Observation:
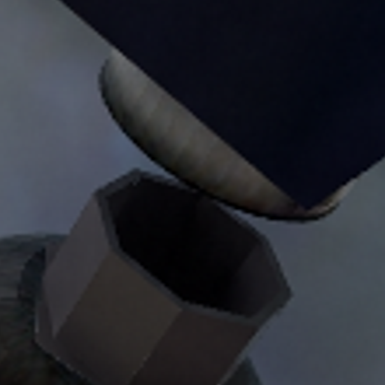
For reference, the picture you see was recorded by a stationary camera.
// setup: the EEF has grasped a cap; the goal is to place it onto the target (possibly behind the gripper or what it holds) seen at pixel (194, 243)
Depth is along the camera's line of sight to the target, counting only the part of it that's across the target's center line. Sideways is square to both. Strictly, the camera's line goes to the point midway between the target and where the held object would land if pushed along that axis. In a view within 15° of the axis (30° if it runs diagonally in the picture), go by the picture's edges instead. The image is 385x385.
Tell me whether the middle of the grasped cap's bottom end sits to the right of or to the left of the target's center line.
Left
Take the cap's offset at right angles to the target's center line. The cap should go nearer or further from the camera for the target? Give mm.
Nearer, 6 mm.
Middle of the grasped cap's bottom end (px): [221, 129]
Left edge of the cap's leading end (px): [107, 59]
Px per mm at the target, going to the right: 8.5
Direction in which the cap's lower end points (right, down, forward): [-0.39, 0.75, 0.53]
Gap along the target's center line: 12 mm
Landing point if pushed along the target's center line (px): [175, 201]
